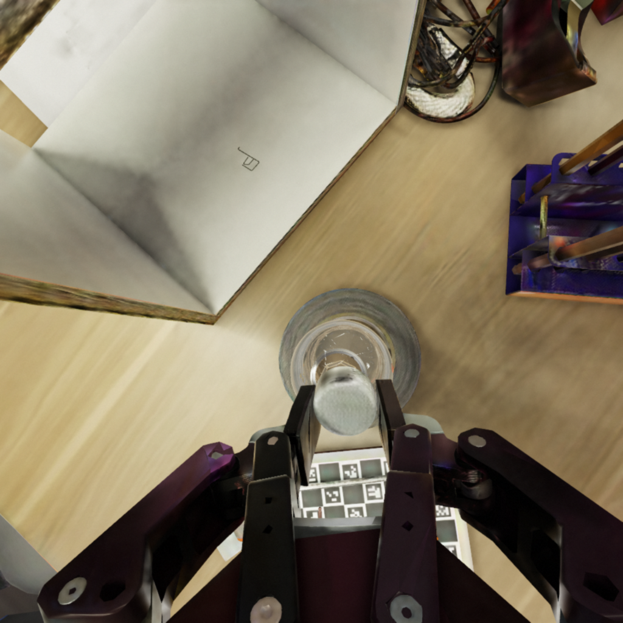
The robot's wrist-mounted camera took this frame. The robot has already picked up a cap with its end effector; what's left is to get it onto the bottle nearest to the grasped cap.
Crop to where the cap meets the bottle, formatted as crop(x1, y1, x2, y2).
crop(290, 350, 400, 460)
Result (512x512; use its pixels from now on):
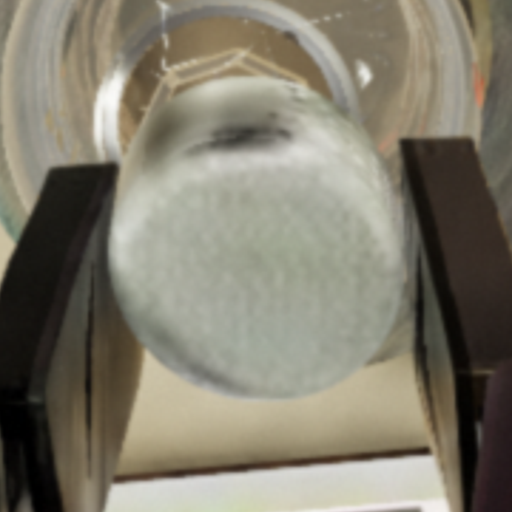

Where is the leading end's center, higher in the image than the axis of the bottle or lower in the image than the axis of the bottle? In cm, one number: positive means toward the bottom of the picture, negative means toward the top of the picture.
+0.2

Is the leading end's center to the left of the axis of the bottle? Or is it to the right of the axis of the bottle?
Right

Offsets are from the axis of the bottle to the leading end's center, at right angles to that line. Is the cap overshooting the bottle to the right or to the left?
right

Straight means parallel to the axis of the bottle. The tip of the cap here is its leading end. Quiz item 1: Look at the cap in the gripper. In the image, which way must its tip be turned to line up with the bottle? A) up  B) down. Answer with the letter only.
B

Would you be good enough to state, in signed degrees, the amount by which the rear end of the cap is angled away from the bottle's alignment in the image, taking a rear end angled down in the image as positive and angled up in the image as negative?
+20°

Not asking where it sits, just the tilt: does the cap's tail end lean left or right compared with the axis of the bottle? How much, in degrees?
1° left

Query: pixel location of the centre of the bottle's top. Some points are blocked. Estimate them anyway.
(232, 152)

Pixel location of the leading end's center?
(256, 207)

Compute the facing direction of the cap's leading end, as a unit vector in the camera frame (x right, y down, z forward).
[0.12, -0.27, 0.96]

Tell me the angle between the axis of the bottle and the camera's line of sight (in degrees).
6

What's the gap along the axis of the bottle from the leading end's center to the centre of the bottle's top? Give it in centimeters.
Hard to tell when looking along the axis: roughly 0.9 to 2.9 cm. A look from the side would settle it.

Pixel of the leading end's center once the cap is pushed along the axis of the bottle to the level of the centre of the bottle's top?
(259, 176)
